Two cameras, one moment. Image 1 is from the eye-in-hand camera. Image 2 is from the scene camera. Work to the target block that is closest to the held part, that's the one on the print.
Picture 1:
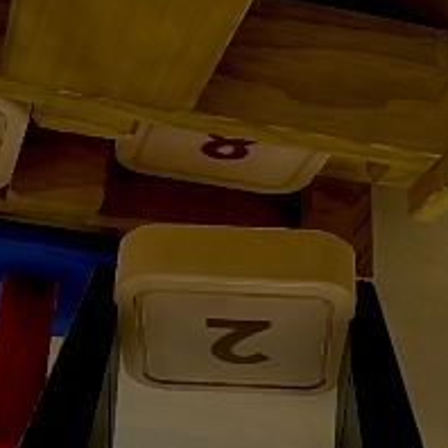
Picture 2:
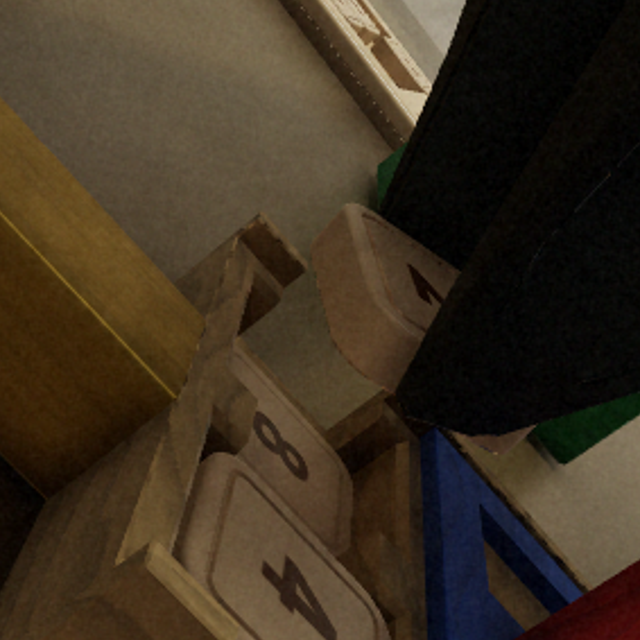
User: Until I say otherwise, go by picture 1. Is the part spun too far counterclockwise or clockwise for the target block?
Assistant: Counterclockwise

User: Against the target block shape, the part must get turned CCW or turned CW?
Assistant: CW

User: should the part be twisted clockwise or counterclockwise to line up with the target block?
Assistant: clockwise

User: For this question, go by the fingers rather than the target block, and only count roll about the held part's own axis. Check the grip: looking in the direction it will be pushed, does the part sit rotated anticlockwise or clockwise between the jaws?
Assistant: It sits rotated anticlockwise between the jaws.

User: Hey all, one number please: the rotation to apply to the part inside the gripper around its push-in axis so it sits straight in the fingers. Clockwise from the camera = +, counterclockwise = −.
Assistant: 2.2°

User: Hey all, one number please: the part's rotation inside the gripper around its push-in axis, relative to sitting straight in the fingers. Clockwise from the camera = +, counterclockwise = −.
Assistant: -2.2°

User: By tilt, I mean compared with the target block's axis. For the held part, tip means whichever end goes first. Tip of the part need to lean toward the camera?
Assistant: Yes

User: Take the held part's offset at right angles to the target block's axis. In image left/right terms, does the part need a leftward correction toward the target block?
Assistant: Yes

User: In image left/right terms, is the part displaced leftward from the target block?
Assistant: No
